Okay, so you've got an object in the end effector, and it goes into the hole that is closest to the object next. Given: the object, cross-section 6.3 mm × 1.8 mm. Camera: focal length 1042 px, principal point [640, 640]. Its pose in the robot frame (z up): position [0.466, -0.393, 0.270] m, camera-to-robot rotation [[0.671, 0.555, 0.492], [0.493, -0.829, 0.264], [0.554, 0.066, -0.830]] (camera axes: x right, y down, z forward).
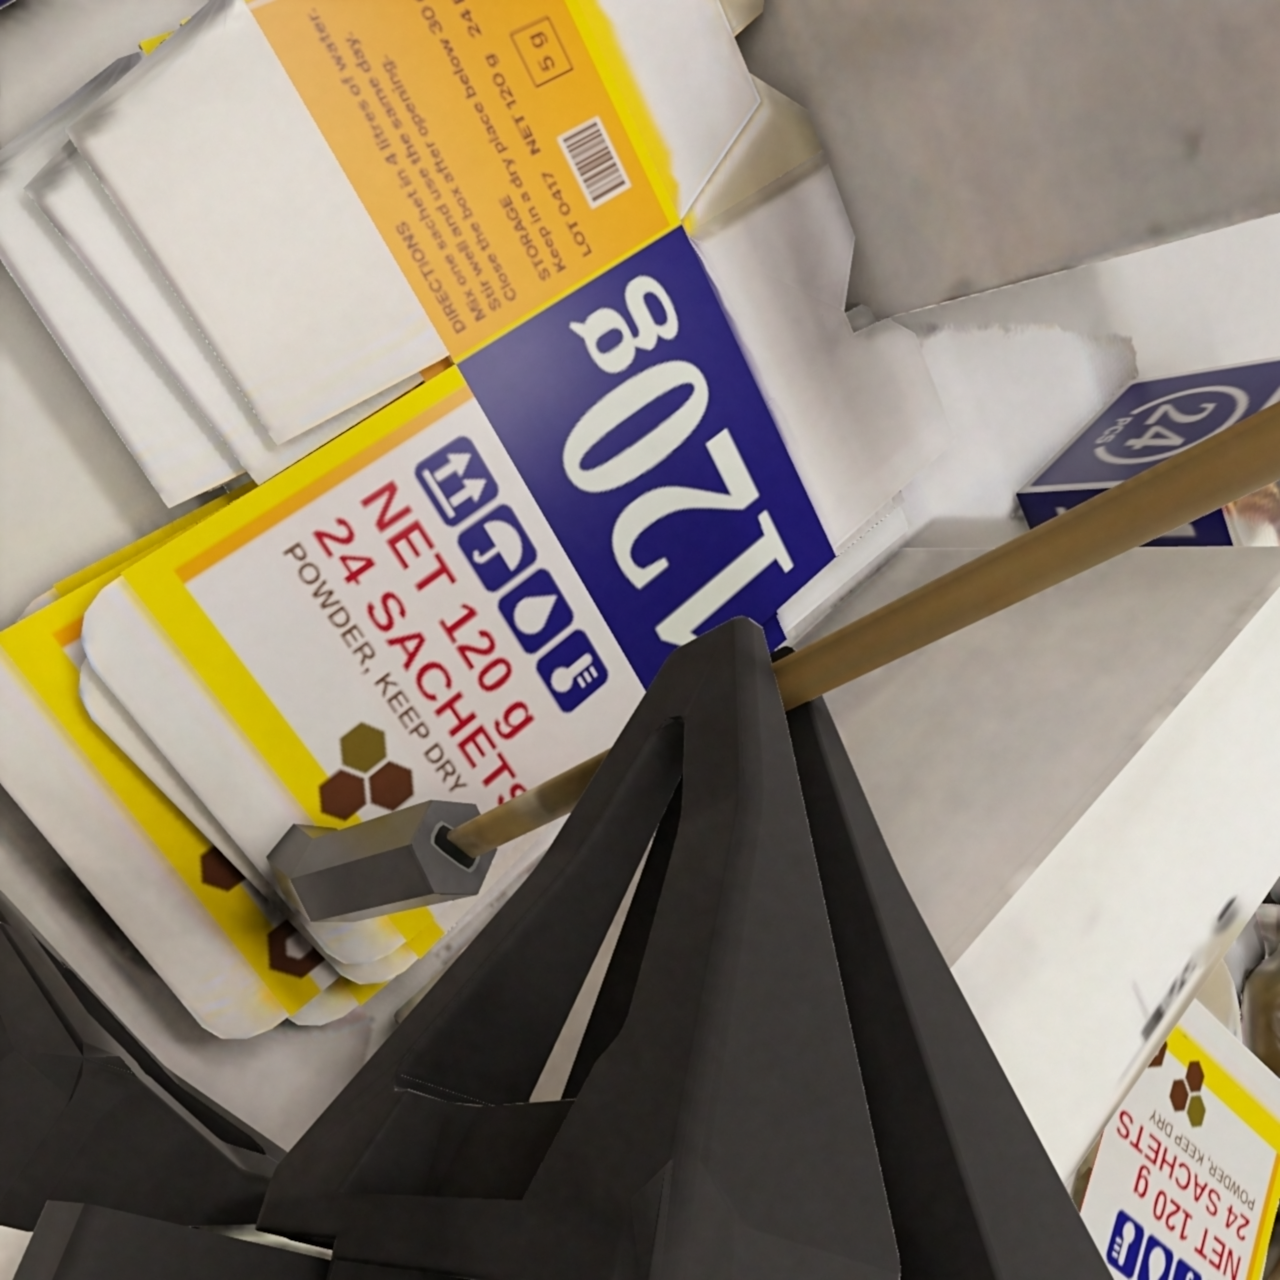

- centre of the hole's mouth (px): [455, 846]
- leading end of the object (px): [462, 844]
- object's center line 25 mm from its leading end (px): [549, 801]
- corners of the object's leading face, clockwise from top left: [450, 828], [478, 851], [474, 860], [445, 837]
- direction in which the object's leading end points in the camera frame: [-0.63, 0.39, 0.67]
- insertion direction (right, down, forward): [-0.71, 0.29, 0.64]
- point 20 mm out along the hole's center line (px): [533, 825]
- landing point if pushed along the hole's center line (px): [458, 845]
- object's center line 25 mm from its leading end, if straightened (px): [562, 817]

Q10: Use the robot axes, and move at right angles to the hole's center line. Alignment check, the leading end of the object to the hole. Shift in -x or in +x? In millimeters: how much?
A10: 0.4 mm -x

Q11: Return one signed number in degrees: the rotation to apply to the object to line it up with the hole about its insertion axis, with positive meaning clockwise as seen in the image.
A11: -5.0

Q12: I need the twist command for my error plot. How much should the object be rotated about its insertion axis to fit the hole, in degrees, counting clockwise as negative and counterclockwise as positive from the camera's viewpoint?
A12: 5.0°

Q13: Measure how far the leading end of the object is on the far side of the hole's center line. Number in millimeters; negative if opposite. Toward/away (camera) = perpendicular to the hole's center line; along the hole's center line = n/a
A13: 0.6

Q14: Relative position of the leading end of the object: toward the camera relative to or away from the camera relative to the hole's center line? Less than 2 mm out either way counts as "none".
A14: none

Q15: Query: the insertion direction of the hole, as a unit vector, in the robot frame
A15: [0.00, -0.42, -0.91]

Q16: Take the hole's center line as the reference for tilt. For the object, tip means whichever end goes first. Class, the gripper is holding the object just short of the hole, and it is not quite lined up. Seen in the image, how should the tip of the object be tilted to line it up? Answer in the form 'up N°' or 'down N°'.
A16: up 6.2°

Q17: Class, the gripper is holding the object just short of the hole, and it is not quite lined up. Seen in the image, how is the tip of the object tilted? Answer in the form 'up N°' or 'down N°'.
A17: down 6.2°

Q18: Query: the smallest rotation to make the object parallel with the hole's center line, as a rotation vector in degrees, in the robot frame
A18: [2, 6, -3]

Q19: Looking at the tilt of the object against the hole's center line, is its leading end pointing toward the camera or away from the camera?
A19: away

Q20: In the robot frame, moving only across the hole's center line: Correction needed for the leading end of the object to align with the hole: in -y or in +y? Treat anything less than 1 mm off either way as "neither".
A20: neither

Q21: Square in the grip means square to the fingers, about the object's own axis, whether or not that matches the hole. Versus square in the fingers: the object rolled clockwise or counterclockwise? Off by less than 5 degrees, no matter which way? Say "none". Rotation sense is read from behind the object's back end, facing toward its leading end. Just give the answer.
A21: clockwise
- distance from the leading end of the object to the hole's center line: 0.6 mm
